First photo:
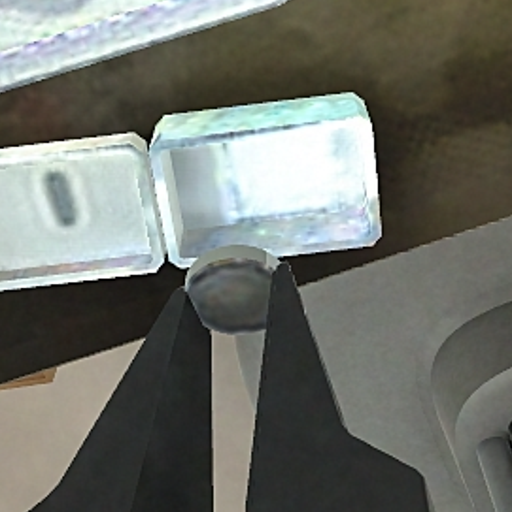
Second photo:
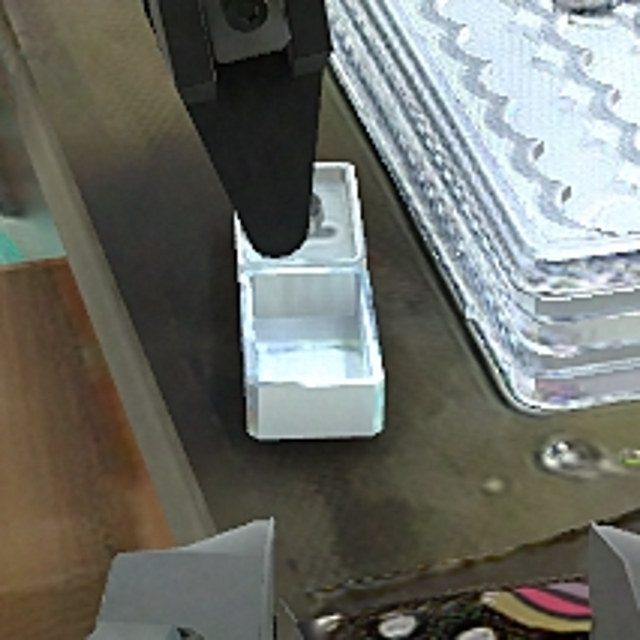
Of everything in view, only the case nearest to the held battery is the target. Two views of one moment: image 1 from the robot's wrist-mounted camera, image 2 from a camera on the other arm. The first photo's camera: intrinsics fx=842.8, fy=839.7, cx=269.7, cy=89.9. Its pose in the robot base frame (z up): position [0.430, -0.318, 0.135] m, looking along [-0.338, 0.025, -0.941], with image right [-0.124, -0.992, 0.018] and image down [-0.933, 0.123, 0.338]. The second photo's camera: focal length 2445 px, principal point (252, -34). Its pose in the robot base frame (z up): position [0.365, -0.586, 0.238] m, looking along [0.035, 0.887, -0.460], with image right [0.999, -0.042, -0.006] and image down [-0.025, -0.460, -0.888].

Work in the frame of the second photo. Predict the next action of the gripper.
Swing the held battery's back end 11° right, pivoting on its leading end. Move the held battery 3.5 mm right and 3.7 mm towards the camera. Then slide it straight in.
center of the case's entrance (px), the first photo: (267, 194)
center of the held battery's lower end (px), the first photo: (237, 279)
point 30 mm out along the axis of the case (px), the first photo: (272, 345)
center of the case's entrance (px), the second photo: (309, 324)
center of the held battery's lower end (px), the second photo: (284, 228)
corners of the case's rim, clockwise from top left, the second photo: (249, 274), (359, 271), (374, 378), (257, 381)
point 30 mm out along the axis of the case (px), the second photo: (311, 135)
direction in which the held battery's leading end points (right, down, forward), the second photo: [0.20, 0.88, 0.43]
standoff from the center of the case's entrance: 13.1 mm
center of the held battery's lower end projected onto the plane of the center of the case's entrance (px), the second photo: (283, 308)
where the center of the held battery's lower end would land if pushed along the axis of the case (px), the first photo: (239, 221)
